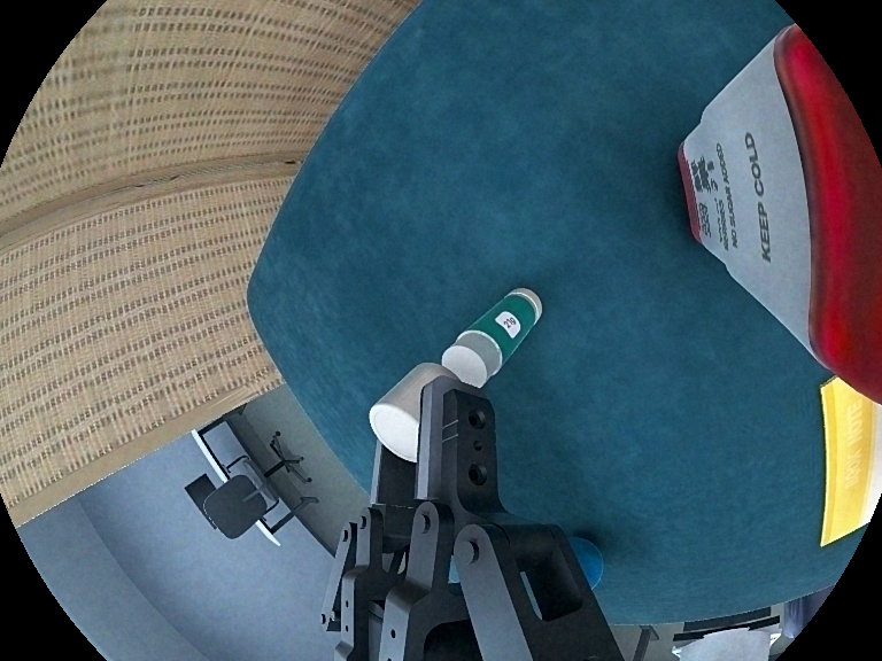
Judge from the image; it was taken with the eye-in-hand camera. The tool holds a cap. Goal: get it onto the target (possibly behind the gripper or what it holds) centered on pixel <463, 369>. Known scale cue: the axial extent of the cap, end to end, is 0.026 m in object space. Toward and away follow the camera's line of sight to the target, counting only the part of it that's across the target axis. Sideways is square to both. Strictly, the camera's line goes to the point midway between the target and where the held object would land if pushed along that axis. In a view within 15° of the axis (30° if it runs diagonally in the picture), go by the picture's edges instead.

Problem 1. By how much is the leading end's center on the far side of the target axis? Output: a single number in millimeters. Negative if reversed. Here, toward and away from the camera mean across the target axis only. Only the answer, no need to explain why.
-2.9

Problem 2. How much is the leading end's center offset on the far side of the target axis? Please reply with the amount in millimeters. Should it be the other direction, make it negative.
-2.9

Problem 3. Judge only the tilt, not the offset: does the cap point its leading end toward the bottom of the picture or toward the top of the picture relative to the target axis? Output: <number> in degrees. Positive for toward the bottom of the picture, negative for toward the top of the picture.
-3

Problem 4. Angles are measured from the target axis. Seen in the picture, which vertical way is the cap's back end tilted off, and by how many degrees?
Down, 3°

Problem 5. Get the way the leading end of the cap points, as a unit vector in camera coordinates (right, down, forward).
[0.50, -0.44, 0.75]

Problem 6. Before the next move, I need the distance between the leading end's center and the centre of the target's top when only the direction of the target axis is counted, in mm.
21.4 mm

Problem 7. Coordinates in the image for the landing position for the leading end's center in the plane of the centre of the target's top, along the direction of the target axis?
(465, 364)

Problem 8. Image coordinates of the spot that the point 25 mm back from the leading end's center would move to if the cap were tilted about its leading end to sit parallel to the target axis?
(397, 430)

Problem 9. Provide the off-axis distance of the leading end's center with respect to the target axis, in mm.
2.9 mm
